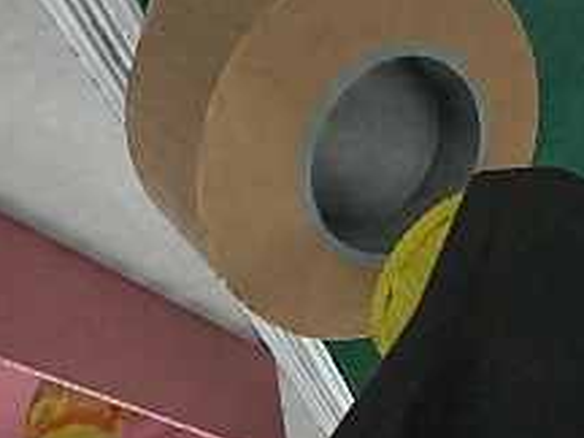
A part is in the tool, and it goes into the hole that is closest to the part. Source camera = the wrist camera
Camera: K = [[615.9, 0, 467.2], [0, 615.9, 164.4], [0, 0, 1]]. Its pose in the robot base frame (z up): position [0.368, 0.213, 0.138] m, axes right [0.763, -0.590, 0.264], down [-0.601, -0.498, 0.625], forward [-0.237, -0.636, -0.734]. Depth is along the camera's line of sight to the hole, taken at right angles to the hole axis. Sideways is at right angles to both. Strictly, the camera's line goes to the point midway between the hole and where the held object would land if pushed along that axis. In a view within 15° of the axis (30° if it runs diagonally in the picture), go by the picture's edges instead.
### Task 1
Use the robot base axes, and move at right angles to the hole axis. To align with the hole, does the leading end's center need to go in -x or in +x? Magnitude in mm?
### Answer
+x, 10.2 mm
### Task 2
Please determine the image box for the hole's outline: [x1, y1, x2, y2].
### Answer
[311, 56, 480, 253]
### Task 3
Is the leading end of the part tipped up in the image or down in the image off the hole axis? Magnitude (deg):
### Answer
Up, 7 deg
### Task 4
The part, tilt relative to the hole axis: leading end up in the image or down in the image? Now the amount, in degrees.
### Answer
Up, 7 deg
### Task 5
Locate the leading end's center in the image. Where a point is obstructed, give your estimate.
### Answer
(469, 282)
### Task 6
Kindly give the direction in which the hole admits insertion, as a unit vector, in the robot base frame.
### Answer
[-0.49, 0.10, -0.87]
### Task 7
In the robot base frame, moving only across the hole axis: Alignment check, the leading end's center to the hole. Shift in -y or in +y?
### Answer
+y
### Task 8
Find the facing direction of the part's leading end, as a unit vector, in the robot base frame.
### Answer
[-0.38, 0.05, -0.92]
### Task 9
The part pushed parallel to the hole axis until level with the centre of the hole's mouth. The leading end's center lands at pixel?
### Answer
(387, 229)
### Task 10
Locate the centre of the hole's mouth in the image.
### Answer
(404, 158)
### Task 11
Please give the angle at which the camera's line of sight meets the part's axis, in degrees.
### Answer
49 deg
